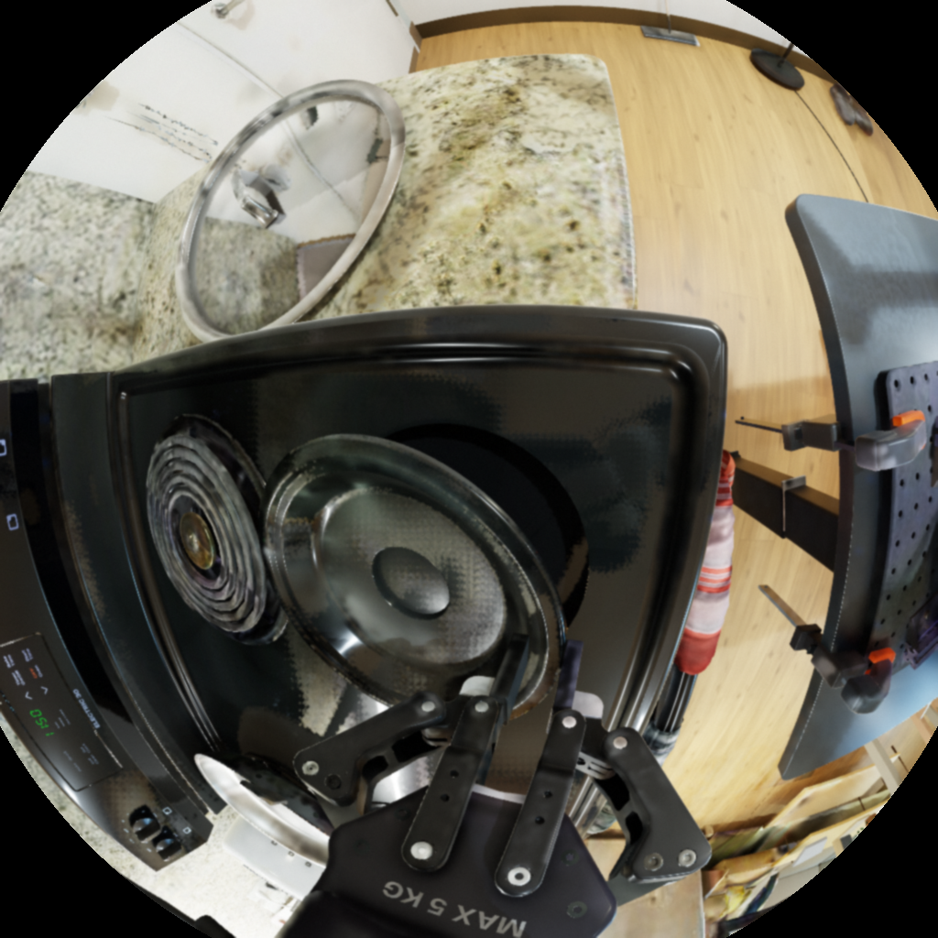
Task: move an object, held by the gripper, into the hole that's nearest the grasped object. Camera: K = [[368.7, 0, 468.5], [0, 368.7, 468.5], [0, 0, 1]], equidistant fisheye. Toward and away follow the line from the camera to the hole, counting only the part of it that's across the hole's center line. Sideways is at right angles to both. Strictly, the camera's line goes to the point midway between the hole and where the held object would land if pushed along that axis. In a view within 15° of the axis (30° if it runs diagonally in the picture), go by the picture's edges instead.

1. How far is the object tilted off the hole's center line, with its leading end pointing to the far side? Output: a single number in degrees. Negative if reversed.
-10.1
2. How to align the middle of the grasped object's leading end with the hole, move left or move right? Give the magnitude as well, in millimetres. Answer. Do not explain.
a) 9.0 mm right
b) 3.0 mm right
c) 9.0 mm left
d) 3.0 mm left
a
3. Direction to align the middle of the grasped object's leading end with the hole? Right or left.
Right
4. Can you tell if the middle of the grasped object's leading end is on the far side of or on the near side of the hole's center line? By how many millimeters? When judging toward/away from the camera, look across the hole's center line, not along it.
Far side, 12.2 mm
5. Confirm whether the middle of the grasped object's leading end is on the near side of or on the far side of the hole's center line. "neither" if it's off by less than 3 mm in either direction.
Far side
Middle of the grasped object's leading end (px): (412, 580)
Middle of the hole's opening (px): (445, 565)
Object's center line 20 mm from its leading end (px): (395, 600)
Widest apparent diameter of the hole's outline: 271 px
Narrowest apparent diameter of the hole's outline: 236 px
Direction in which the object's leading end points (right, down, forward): [0.34, -0.31, 0.89]
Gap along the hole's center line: 17.5 mm
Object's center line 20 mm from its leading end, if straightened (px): (398, 596)
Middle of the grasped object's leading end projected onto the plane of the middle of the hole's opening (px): (423, 568)
